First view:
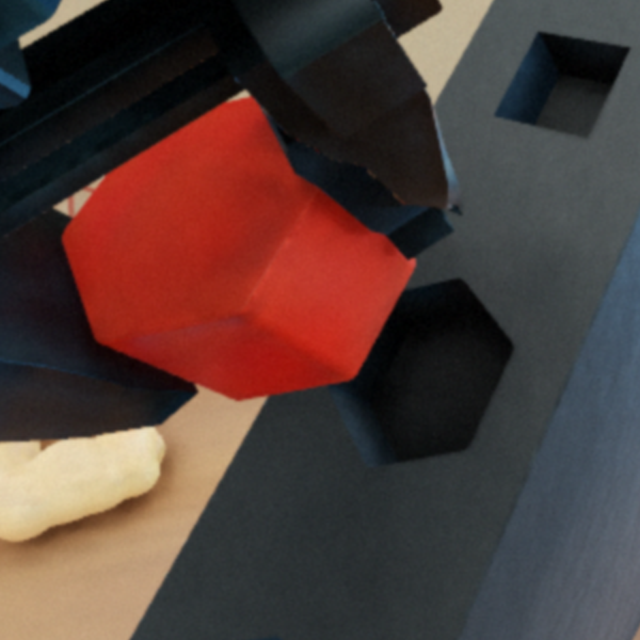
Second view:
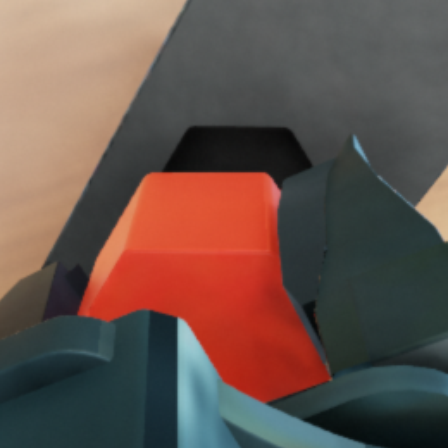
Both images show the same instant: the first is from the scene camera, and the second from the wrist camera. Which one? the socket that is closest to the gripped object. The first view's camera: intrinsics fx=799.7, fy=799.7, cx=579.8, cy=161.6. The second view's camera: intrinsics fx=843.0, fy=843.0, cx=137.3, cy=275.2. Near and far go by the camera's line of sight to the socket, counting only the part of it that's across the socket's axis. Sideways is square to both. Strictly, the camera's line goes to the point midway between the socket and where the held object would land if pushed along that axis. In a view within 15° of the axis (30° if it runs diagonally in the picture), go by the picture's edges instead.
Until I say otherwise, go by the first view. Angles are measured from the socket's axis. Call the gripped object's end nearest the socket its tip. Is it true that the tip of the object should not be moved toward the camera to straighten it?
No
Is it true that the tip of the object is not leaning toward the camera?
Yes
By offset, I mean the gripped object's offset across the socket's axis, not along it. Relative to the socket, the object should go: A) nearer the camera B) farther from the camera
A
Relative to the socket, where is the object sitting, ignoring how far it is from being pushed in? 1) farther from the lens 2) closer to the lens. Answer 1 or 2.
1
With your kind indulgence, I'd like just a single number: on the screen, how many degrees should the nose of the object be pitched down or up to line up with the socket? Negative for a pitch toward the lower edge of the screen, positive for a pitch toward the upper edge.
+2°
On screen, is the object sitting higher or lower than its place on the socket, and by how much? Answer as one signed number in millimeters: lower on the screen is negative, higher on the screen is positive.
+0.9 mm
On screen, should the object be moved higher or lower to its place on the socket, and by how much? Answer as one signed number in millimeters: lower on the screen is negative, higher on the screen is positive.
-0.9 mm
